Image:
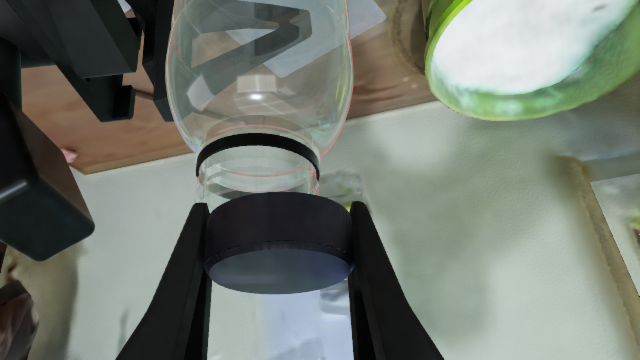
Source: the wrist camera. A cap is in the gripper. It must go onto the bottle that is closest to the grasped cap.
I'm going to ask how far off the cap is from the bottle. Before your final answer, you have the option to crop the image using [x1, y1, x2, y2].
[100, 0, 450, 350]
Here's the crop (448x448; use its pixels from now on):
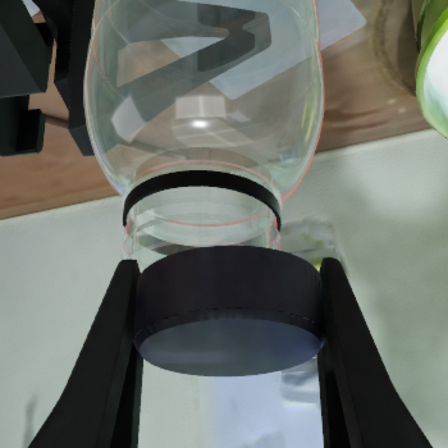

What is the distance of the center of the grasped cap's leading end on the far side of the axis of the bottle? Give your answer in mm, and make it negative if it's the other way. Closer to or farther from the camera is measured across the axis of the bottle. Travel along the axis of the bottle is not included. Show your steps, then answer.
Leading end at (230, 287), bottle at (201, 274)
Gap along the axis ≈ 9.6 mm
Pushed straight on, it lands at (230, 247)
Its miss has a component of 28.3 px toward the camera
Scale that way ≈ 1.9 px/mm
Offset = 28.3 / 1.9 = 14.9 mm
=> -14.9

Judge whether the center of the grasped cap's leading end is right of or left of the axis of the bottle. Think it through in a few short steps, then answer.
Leading end at (230, 287), bottle at (201, 274)
Gap along the axis ≈ 9.6 mm
Pushed straight on, it lands at (230, 247)
Its miss has a component of 28.9 px right
Scale that way ≈ 4.41 px/mm
Offset = 28.9 / 4.41 = 6.6 mm
=> Right

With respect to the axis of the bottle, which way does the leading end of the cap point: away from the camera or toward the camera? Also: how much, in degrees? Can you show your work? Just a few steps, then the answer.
Leading end at (230, 287)
10 mm back along its center line: (231, 332)
If it were straight, that would be at (230, 332)
The difference has a component of 0.2 px toward the camera
At about 1.65 px/mm, that's 0.2 / 1.65 = 0.1 mm
Its back end leans asin(0.1 / 10) = 1° that way, so its leading end points away from the camera
=> Away, 1°

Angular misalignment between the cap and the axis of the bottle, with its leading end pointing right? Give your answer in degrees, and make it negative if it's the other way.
-1

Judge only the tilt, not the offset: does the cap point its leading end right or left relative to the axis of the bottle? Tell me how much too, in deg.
Left, 1°
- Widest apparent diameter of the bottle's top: 156 px
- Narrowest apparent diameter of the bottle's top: 64 px
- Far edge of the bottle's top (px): (202, 303)
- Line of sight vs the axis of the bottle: 66°
